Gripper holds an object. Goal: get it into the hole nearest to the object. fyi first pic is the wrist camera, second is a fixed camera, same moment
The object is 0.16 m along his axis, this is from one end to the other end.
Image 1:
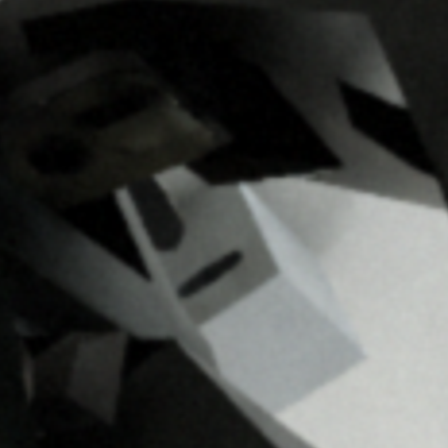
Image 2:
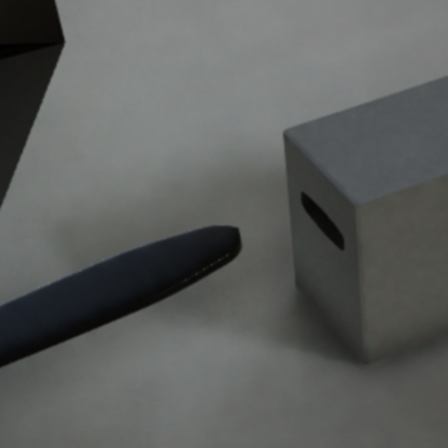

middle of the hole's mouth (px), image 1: (209, 274)
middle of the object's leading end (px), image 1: (174, 244)
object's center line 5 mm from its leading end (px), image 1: (158, 229)
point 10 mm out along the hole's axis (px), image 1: (180, 248)
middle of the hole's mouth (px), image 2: (322, 220)
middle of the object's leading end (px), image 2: (239, 234)
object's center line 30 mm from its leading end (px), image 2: (60, 311)
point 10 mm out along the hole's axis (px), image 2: (264, 241)
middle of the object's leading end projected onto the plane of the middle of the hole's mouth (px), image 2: (319, 207)
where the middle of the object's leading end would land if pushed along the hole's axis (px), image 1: (215, 280)

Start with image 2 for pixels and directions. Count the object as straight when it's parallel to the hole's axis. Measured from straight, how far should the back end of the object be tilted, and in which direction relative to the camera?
2°, toward the camera

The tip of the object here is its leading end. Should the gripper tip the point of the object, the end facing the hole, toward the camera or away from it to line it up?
Away from it

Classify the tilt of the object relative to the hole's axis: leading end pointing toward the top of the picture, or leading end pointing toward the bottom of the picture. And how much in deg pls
up, 4°

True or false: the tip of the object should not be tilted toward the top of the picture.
True

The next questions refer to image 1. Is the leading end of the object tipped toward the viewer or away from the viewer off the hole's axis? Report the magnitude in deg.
toward, 5°

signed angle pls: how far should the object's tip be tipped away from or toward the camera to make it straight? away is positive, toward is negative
+5°
